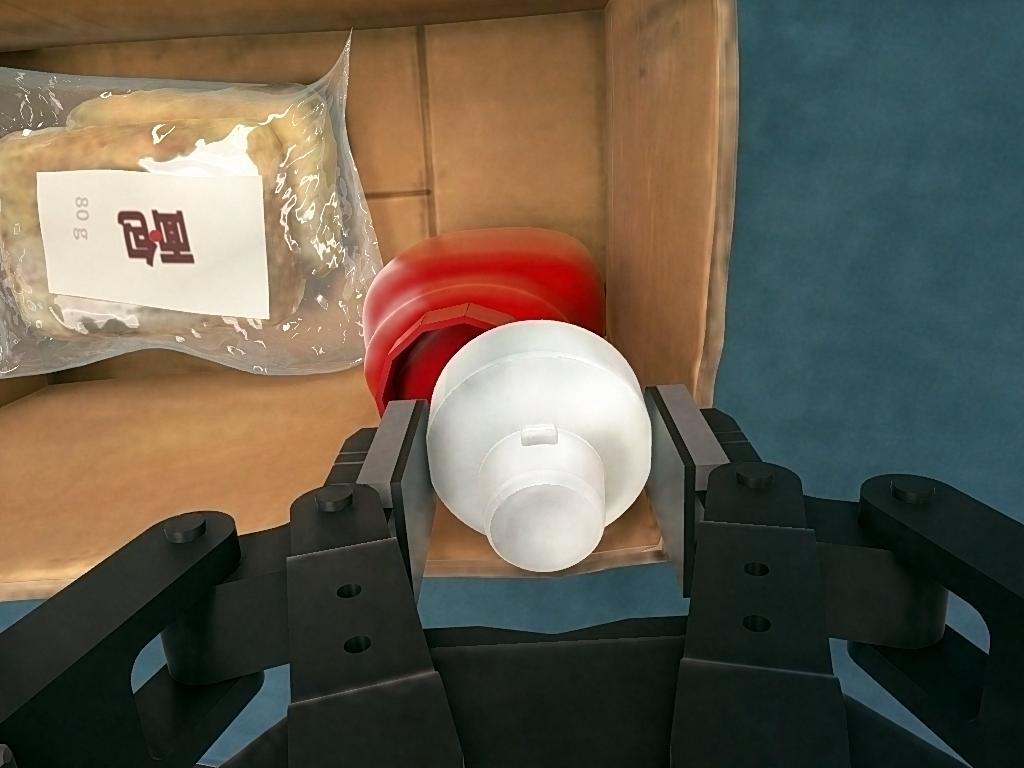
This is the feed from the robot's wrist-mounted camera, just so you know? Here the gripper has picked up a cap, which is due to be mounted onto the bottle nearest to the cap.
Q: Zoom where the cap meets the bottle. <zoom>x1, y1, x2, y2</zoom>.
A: <zoom>260, 90, 850, 680</zoom>
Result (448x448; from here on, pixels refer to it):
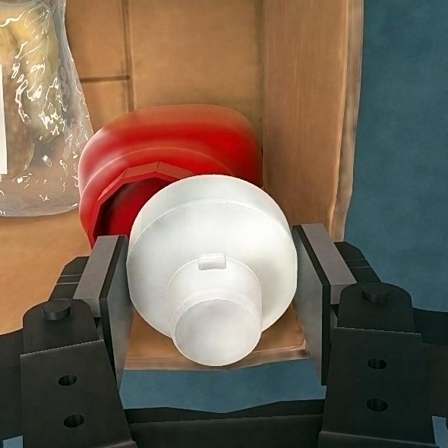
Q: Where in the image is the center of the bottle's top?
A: x=154, y=237
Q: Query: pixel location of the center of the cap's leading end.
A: x=210, y=247
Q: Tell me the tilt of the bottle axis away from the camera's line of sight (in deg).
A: 19°
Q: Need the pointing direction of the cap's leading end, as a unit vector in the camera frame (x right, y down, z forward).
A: [-0.01, -0.48, 0.88]
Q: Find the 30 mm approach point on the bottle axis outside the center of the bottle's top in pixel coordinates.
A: x=142, y=279
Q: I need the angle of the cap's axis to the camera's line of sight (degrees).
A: 31°
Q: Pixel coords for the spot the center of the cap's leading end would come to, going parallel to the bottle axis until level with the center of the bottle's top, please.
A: x=210, y=239
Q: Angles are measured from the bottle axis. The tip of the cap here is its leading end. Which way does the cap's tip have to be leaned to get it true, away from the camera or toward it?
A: Away
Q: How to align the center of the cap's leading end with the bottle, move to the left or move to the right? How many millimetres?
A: Left, 15 mm
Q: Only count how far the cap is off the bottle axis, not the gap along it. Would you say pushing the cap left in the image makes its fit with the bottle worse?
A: No
